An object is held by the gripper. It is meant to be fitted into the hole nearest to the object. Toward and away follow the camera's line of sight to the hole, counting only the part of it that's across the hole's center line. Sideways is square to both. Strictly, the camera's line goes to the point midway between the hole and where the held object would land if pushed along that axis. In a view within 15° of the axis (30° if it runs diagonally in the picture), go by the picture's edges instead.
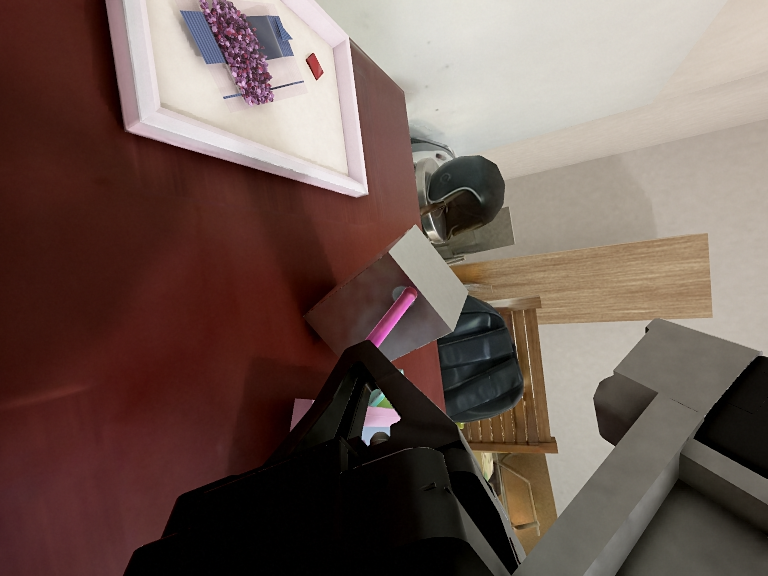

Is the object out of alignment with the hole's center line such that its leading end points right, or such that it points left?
right
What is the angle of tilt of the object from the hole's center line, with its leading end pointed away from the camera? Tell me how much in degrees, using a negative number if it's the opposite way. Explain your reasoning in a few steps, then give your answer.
If it were straight, the object would be seen about 34° from end-on
It's seen about 56° from end-on
Its rear end leans 56 - 34 = 22° away from the camera, so its leading end points towards the camera
Final answer: -22
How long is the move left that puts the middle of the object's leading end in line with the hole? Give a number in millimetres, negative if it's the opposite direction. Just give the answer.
2.3
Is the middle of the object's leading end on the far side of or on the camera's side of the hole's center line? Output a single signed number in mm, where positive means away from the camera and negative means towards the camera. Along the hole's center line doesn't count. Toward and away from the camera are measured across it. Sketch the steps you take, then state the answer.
Leading end at (412, 291), hole at (403, 296)
Gap along the axis ≈ 1.3 mm
Pushed straight in, it lands at (413, 289)
Its miss has a component of 11.1 px towards the camera
Scale that way ≈ 1.49 px/mm
Offset = 11.1 / 1.49 = 7.4 mm
Final answer: -7.4
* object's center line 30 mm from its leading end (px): (381, 330)
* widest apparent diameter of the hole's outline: 23 px
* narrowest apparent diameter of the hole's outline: 19 px
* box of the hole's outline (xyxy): [392, 286, 414, 306]
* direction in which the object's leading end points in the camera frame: [0.55, -0.65, 0.52]
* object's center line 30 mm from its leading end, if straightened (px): (392, 320)
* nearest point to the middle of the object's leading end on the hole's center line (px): (402, 297)
